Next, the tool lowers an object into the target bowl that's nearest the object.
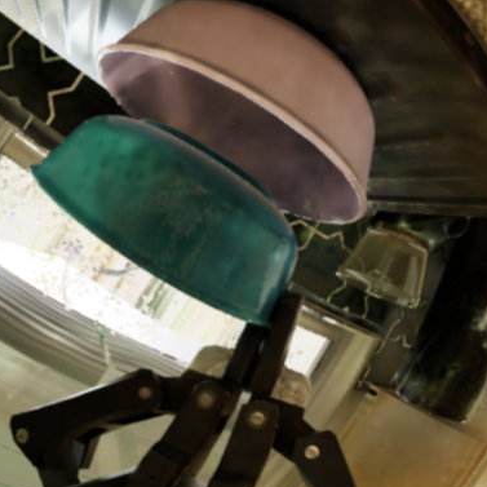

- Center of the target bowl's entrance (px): (220, 149)
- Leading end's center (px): (205, 165)
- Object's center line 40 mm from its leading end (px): (153, 246)
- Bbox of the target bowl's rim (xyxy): [99, 52, 357, 219]
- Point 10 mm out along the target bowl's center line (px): (207, 171)
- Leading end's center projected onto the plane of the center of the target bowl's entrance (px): (212, 154)

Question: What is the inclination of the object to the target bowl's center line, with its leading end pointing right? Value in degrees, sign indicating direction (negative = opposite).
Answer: +1

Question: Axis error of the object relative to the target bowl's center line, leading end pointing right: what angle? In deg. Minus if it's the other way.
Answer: +1

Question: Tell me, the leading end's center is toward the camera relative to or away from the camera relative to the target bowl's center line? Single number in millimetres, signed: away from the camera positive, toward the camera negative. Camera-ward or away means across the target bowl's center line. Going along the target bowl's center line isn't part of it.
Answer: +15

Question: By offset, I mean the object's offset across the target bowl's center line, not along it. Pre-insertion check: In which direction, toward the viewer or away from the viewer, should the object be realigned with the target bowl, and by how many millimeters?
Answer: Toward the viewer, 15 mm

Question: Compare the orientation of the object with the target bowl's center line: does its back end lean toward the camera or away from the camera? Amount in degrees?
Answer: Away, 1°
